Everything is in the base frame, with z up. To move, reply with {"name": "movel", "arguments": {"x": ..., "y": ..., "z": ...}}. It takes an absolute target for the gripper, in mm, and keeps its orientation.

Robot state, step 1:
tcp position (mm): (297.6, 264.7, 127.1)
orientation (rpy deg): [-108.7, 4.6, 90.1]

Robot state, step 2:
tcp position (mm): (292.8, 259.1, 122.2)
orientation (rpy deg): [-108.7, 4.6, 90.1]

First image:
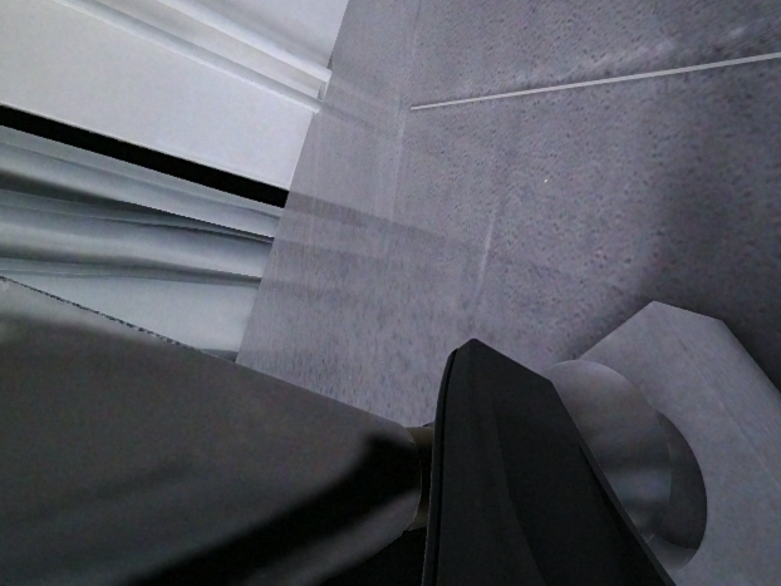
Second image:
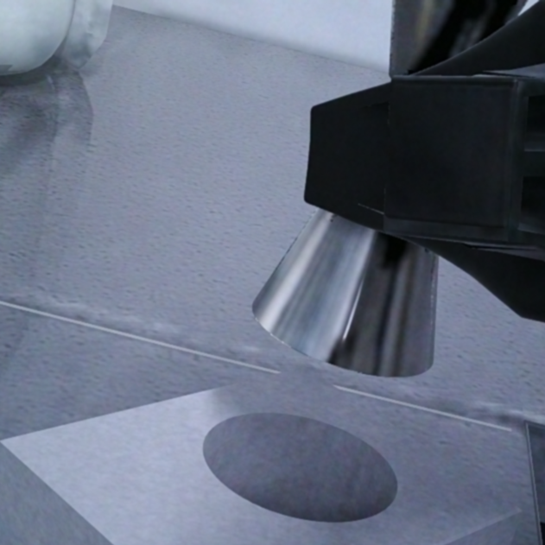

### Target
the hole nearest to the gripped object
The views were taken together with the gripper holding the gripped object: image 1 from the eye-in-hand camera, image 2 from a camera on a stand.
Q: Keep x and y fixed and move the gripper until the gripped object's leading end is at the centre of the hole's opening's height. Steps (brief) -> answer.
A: Now at (292.8, 259.1, 122.2)
Move by (0.0, 0.0, -28.3)
x: 292.8 + 0.0 = 292.8
y: 259.1 + 0.0 = 259.1
z: 122.2 - 28.3 = 93.9
Answer: {"name": "movel", "arguments": {"x": 292.8, "y": 259.1, "z": 93.9}}
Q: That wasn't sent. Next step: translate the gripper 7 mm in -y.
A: {"name": "movel", "arguments": {"x": 292.8, "y": 252.1, "z": 122.2}}
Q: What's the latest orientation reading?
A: [-108.7, 4.6, 90.1]
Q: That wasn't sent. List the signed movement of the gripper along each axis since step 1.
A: (-4.8, -5.6, -4.9)
